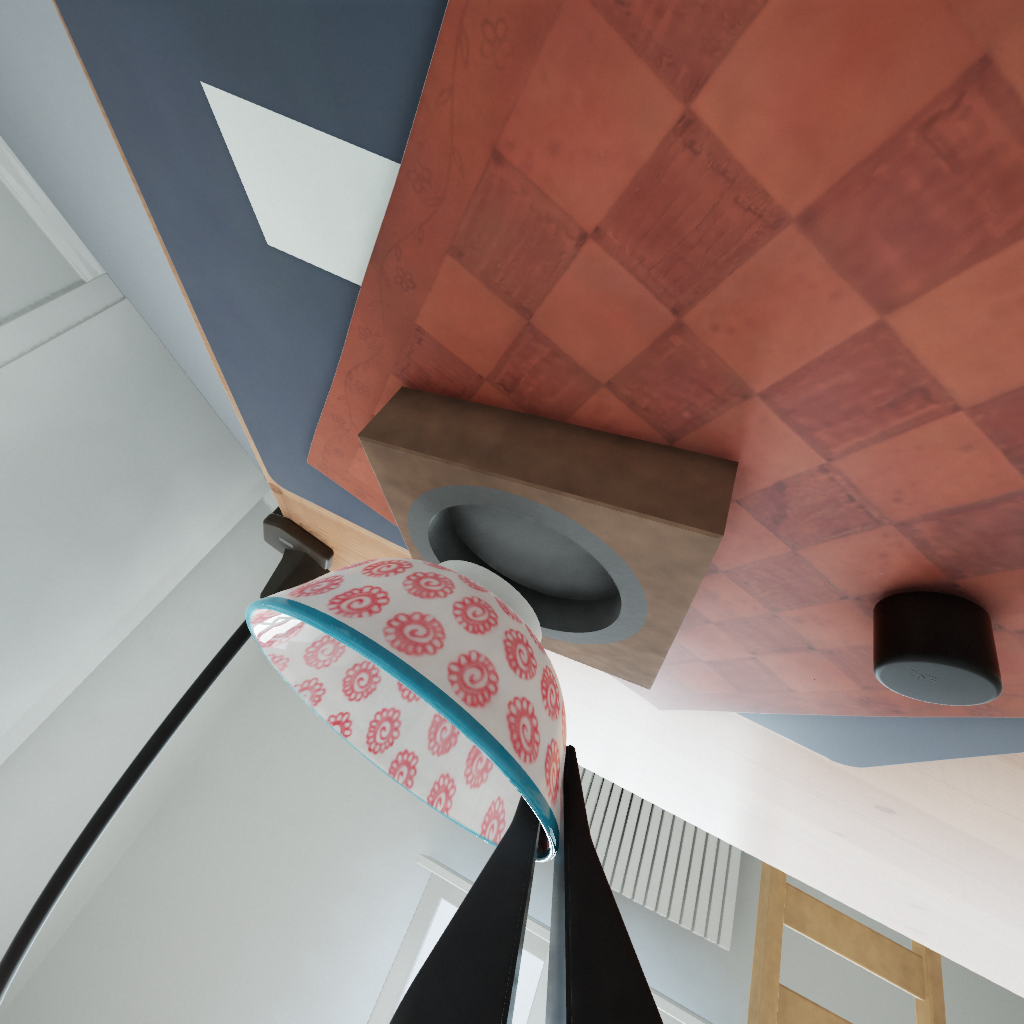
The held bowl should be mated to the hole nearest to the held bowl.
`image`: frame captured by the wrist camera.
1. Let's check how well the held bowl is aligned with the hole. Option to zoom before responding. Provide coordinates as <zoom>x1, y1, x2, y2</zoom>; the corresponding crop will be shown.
<zoom>340, 440, 760, 860</zoom>
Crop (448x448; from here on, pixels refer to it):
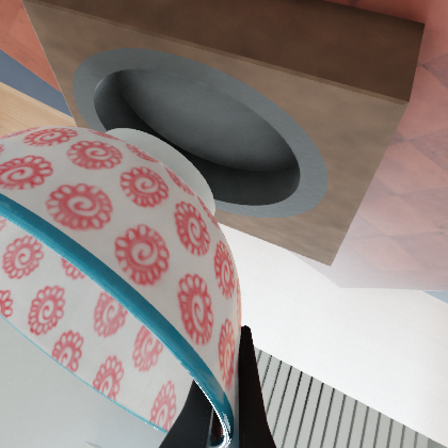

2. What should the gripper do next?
Swing the held bowl's rear end 8° to the right and 7° away from the viewer, pivoting on its leading end. Move the held bowl 6.2 mm to the right and 4.2 mm toward the viewer. Then guide it straight in.

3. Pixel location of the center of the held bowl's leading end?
[156, 177]

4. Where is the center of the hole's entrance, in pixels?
[191, 144]

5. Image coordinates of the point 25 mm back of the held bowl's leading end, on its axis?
[116, 230]

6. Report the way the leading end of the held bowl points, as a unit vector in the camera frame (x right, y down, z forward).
[0.50, -0.59, 0.63]

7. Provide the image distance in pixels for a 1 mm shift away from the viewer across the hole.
1.2

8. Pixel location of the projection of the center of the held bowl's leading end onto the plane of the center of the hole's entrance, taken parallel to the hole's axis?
[174, 141]

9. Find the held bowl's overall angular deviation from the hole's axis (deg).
11°
